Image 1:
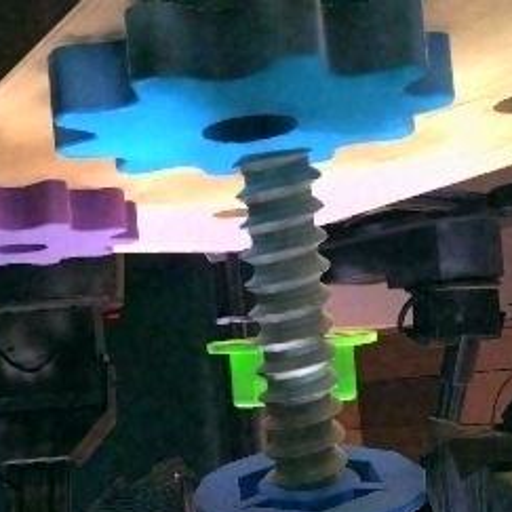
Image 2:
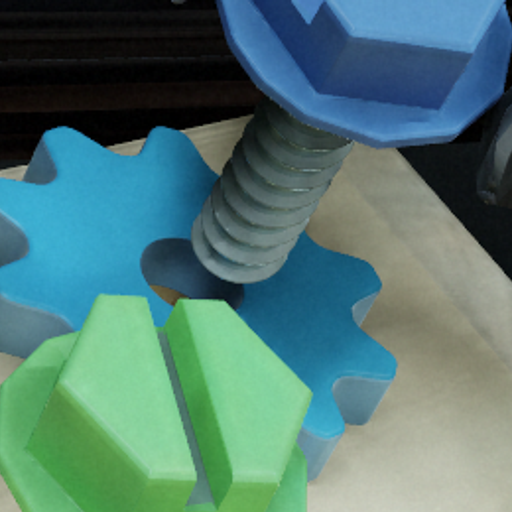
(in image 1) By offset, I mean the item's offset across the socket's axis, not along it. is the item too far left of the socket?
no
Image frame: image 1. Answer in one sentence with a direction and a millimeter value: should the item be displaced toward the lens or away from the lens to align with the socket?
It should be displaced 2.9 mm away from the lens.
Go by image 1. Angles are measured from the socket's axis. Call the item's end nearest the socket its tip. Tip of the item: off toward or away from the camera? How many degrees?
Toward, 14°
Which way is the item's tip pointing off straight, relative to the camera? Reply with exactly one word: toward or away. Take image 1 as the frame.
toward
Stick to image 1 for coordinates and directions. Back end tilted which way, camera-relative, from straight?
Away from the camera.
